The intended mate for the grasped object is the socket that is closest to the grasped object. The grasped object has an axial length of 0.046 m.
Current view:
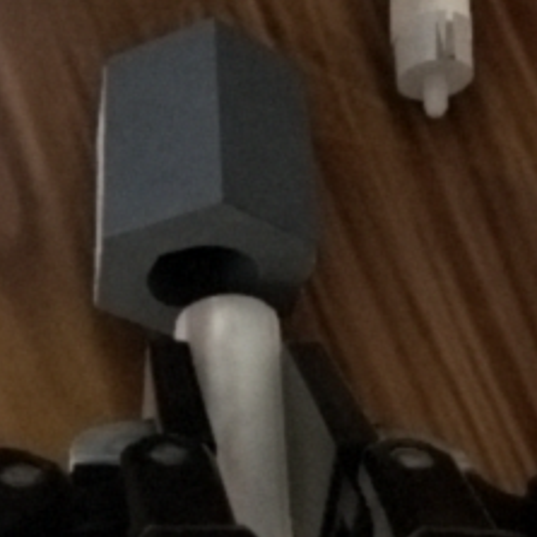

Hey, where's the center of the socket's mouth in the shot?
(202, 279)

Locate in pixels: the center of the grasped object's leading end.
(224, 316)

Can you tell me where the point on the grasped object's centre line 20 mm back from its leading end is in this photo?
(229, 423)

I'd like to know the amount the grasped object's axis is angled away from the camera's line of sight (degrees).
61°

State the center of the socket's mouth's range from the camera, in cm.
17.2 cm

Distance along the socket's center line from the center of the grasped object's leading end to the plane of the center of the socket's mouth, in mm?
2.2 mm

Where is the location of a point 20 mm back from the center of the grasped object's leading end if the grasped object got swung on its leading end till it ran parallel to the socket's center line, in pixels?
(229, 419)

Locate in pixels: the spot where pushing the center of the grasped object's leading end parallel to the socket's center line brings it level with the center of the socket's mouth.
(224, 306)

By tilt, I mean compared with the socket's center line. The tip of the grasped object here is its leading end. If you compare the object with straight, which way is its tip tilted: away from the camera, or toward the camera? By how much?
Toward the camera, 4 degrees

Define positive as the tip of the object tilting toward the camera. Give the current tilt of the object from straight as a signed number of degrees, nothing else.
4

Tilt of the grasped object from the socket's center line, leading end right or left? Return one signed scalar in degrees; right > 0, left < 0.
0

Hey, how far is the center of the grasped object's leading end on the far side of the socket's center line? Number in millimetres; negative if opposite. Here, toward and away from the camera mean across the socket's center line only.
8.5

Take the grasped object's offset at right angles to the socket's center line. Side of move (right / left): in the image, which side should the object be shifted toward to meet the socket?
Left
